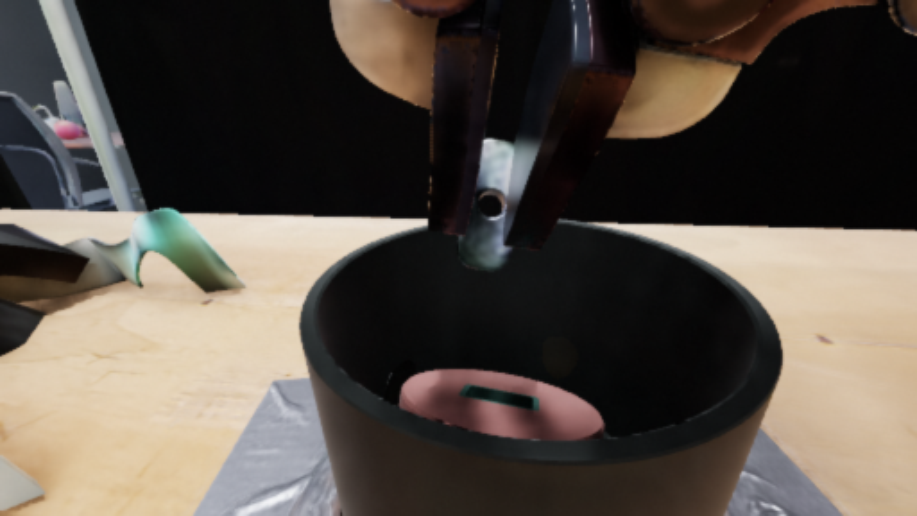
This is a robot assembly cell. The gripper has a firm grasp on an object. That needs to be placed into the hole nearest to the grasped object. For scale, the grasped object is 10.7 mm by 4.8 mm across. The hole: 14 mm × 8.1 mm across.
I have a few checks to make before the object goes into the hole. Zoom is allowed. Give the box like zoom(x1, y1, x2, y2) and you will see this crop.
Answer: zoom(250, 40, 650, 440)
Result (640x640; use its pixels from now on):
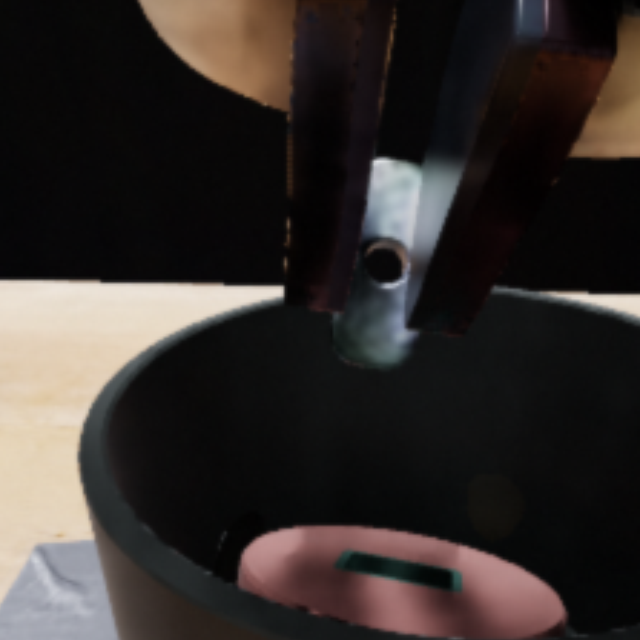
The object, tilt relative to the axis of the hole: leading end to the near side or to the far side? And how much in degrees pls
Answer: near side, 1°
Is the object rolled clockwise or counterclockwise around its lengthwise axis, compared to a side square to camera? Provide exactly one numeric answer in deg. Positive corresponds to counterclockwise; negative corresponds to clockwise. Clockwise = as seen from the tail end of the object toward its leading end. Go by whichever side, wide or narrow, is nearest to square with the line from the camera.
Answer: 4
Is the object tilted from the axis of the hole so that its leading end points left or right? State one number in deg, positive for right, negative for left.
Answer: -1
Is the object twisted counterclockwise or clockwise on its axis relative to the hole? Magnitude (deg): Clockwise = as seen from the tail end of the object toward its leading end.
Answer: counterclockwise, 12°
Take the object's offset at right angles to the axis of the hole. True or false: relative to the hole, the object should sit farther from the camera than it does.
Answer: True
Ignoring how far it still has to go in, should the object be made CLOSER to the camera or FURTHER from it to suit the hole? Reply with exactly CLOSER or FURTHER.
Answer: FURTHER
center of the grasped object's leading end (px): x=369, y=367
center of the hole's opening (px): x=399, y=569
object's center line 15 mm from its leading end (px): x=385, y=249
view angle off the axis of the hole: 73°
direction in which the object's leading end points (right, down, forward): [-0.14, 0.99, -0.06]
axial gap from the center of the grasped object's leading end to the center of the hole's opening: 26.2 mm
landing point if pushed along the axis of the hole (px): x=342, y=578
